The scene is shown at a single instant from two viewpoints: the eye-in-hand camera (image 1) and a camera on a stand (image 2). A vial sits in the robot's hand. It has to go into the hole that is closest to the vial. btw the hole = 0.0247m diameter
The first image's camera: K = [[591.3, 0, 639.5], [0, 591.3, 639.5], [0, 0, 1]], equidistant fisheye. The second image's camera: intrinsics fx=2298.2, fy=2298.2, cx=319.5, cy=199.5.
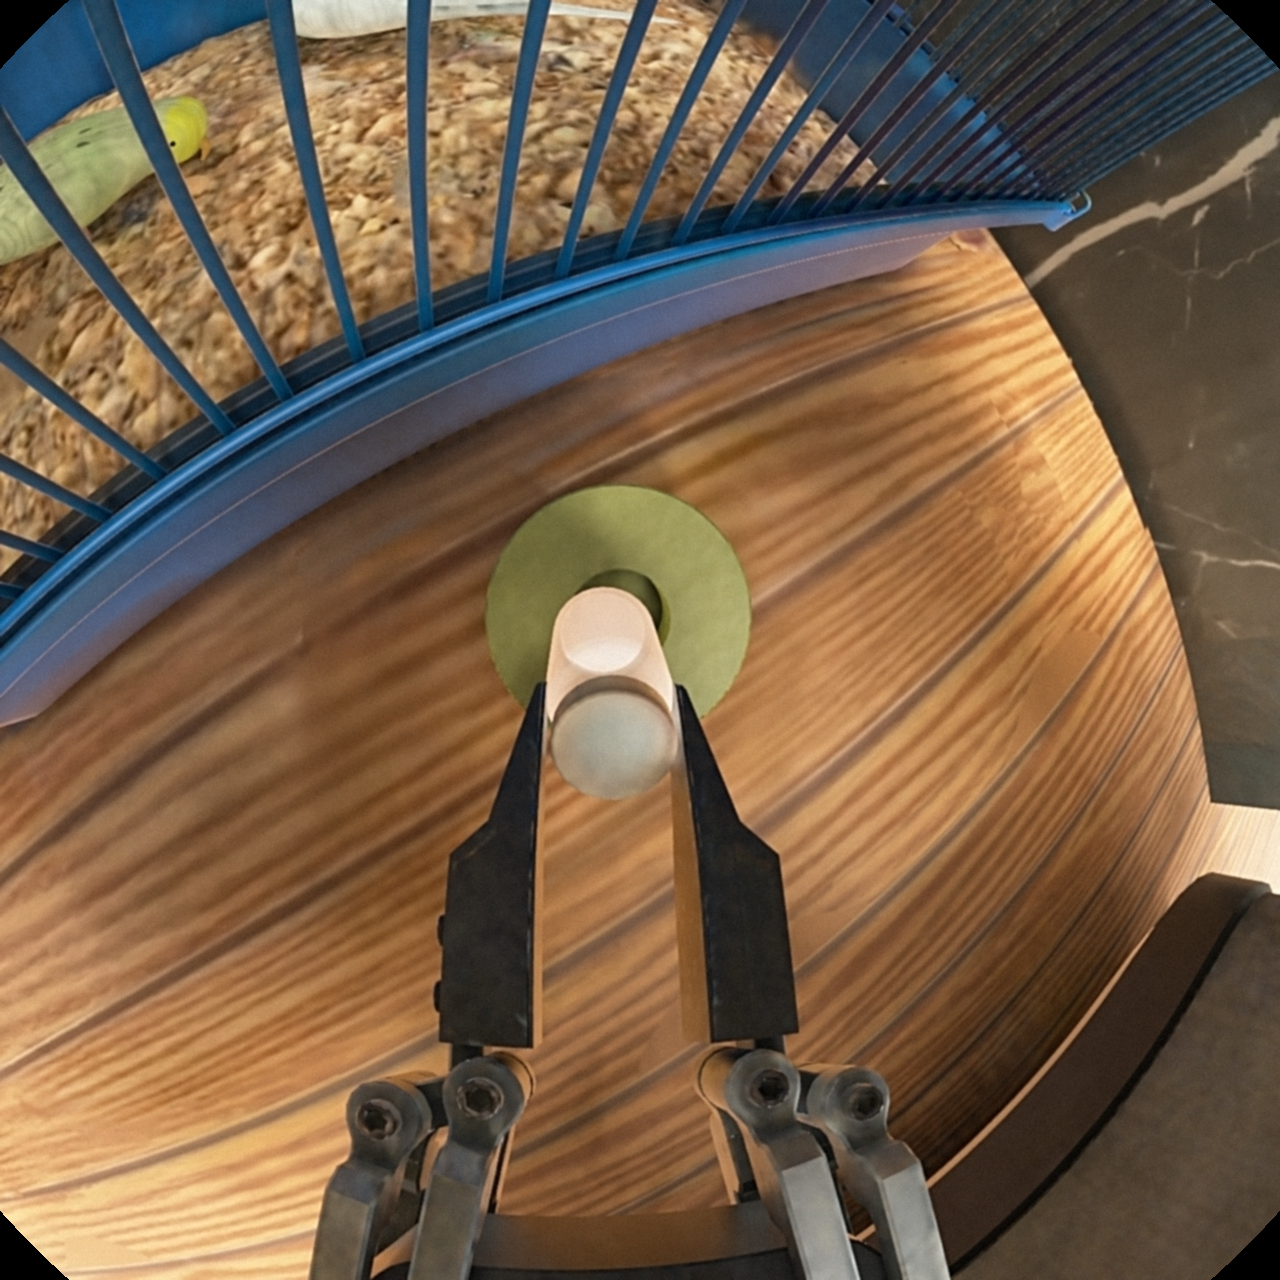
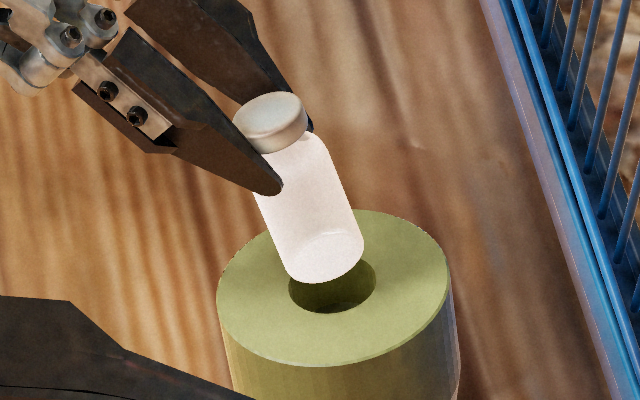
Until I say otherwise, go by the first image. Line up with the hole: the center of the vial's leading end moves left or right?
Right
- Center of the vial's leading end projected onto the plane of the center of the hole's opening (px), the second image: [328, 273]
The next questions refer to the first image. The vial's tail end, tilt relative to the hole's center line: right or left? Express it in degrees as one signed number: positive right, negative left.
1
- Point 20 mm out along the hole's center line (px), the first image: [622, 633]
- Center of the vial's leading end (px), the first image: [603, 633]
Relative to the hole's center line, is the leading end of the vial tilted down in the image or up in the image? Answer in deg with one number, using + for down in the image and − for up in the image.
-11
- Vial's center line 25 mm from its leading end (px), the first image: [607, 677]
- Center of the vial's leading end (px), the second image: [326, 258]
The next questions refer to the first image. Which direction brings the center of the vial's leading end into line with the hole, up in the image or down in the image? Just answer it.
Up
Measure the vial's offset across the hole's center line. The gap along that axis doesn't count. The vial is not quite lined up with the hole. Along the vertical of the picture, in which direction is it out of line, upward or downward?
Downward
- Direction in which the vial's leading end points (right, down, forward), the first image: [-0.09, -0.35, 0.93]
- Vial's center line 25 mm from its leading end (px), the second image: [297, 189]
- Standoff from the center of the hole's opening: 6 mm
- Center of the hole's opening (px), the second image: [332, 283]
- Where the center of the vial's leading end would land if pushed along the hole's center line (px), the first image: [603, 629]
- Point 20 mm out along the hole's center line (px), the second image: [323, 228]
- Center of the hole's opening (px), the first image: [619, 620]
